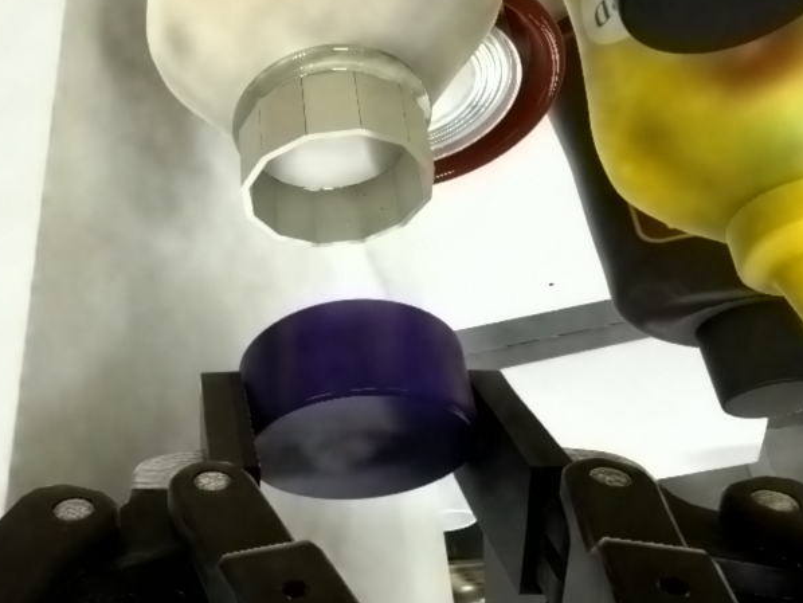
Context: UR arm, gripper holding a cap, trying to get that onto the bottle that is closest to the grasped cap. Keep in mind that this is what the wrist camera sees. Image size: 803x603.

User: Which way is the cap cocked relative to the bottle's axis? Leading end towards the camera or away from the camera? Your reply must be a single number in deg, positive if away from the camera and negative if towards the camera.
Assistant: 5
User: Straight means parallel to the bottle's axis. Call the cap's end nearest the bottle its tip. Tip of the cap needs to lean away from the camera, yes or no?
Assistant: No
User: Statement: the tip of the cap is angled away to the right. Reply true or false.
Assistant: false
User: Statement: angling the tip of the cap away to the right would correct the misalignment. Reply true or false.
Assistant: true
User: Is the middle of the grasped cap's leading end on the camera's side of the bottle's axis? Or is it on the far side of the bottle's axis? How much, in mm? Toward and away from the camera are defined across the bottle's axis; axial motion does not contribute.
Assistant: far side, 11.6 mm
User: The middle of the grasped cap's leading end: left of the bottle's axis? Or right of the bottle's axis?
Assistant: left
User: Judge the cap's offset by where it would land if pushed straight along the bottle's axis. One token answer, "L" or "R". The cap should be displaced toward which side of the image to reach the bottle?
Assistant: R
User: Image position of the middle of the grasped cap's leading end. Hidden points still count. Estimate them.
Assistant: (346, 364)
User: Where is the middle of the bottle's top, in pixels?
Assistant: (336, 193)
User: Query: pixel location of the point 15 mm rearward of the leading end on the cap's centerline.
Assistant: (357, 438)
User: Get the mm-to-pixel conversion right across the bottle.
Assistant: 5.4
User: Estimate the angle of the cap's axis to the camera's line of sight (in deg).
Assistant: 59°
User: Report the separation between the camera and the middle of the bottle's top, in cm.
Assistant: 17.6 cm
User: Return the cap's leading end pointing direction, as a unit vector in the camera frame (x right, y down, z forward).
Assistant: [-0.01, -0.79, 0.61]
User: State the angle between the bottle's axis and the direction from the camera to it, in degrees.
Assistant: 53°
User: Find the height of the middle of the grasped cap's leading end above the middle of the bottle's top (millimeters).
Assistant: 30.1 mm
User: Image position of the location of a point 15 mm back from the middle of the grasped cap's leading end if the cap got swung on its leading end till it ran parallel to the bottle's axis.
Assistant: (354, 442)
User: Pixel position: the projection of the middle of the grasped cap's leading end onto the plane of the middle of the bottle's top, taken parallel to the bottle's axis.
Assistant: (332, 229)
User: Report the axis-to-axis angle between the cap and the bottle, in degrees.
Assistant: 5°
